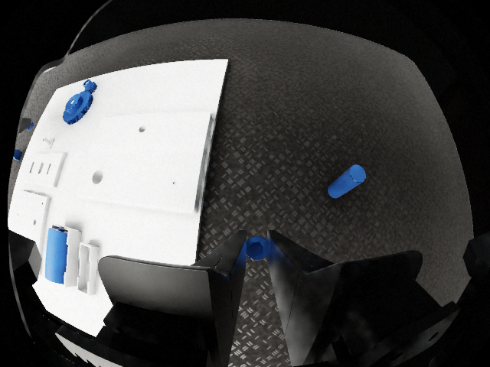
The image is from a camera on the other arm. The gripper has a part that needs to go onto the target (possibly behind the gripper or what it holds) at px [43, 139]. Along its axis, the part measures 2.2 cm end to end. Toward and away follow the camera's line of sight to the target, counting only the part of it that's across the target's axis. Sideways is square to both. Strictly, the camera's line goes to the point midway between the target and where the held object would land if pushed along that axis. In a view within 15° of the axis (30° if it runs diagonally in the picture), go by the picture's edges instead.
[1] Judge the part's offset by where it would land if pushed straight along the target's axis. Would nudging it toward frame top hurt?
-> Yes
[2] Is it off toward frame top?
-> Yes
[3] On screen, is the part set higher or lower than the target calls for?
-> higher
